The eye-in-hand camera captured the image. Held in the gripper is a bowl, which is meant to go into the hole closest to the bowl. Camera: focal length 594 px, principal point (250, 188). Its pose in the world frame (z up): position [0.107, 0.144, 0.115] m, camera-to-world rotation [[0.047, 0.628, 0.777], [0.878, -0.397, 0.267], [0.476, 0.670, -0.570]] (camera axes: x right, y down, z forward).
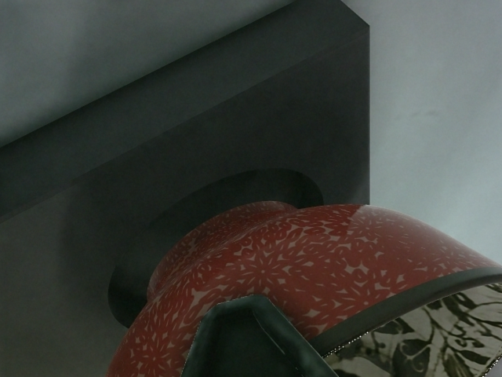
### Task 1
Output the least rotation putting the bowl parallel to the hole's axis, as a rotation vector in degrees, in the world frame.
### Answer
[0, 1, 0]
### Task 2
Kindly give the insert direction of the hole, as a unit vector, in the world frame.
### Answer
[0.00, 0.00, -1.00]
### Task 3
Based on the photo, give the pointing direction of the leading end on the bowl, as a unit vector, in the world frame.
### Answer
[0.01, 0.00, -1.00]
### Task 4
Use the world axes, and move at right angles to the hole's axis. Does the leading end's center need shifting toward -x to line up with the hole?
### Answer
No
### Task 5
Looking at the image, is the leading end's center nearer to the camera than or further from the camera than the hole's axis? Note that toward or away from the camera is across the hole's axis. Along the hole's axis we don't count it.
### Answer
Nearer
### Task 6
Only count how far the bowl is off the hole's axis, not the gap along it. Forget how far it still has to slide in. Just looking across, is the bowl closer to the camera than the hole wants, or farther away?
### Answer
closer
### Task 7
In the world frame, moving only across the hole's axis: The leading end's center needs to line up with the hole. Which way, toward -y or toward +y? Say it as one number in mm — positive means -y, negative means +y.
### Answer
0
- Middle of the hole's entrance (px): (223, 258)
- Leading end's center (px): (229, 264)
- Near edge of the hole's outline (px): (185, 196)
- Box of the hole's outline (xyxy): [108, 168, 323, 333]
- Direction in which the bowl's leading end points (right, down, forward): [-0.47, -0.66, 0.58]
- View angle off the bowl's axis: 60 degrees
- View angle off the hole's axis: 59 degrees
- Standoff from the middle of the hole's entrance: 5 mm
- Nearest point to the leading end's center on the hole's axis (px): (231, 271)
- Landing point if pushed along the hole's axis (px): (221, 251)
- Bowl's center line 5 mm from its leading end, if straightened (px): (237, 277)
